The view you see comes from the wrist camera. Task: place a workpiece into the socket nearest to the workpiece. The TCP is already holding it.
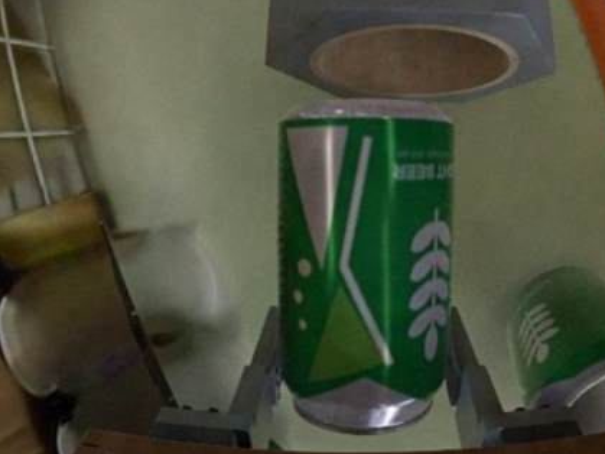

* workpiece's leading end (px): (366, 105)
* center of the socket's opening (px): (414, 67)
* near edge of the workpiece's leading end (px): (362, 97)
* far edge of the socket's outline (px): (410, 94)
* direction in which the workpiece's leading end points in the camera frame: [0.01, -1.00, -0.05]
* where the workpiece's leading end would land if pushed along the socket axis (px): (366, 76)
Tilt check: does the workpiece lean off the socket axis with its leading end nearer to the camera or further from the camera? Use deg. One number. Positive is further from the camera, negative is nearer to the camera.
-10
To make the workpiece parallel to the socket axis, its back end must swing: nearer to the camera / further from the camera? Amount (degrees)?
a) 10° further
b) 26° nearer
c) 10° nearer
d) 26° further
c
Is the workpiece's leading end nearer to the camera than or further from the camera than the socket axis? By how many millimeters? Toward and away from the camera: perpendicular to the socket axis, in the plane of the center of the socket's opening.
further, 9.8 mm
